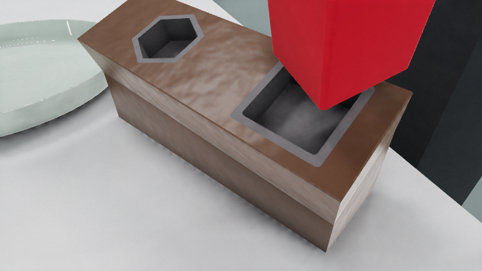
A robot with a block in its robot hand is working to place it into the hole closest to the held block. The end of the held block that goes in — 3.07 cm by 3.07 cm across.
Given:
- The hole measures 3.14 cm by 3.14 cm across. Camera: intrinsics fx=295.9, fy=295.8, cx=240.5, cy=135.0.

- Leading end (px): (335, 59)
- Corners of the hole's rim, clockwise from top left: (289, 59), (363, 90), (315, 156), (240, 113)
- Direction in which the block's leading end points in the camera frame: [0.18, 0.52, 0.83]
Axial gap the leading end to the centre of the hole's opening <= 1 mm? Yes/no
No
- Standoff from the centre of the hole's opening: 13.8 mm
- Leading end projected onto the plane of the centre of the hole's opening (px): (332, 87)
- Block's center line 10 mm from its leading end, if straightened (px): (338, 34)
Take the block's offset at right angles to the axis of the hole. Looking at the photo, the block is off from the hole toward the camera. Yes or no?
No
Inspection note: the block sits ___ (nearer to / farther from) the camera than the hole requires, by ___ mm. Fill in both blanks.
Farther from, 7.2 mm
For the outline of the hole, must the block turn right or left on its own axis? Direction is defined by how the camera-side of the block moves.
Right
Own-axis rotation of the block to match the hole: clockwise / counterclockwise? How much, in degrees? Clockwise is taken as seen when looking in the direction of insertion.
Counterclockwise, 25°
